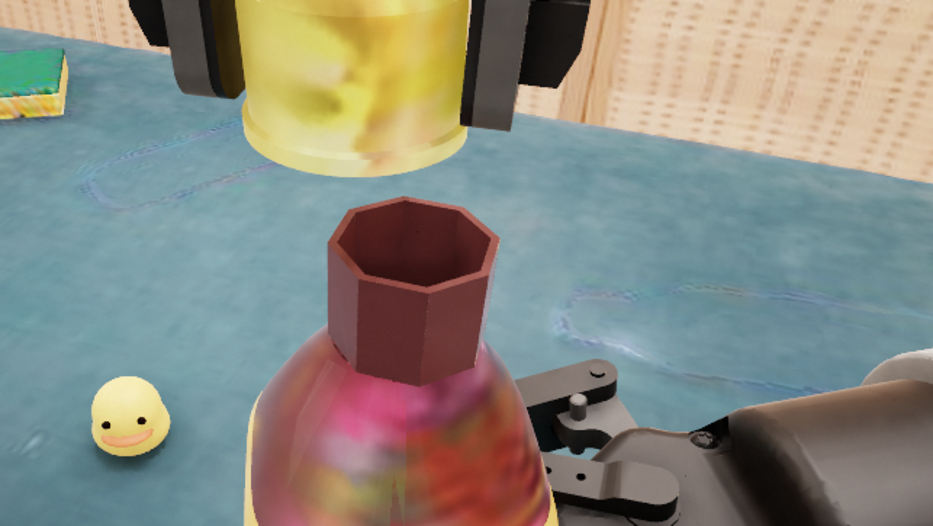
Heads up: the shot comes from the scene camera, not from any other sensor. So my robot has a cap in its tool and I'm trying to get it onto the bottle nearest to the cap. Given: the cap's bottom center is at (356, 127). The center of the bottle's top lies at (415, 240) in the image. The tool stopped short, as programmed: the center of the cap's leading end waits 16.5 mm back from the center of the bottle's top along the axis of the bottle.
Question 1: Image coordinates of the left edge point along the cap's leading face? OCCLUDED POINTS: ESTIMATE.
(245, 124)

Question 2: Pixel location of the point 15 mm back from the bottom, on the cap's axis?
(355, 25)

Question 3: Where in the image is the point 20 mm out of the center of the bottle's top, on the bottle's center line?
(424, 121)

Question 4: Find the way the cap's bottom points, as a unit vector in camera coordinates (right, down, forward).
[-0.02, 0.78, 0.63]

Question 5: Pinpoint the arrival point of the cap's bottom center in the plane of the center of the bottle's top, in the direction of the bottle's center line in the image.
(354, 222)

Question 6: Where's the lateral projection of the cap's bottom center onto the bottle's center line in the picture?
(422, 144)

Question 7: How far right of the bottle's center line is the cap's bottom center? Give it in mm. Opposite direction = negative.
-9.9

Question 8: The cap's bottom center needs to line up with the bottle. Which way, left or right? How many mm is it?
Right, 9.9 mm

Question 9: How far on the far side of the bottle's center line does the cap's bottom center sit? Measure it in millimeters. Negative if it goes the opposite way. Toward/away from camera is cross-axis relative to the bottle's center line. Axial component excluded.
+4.5
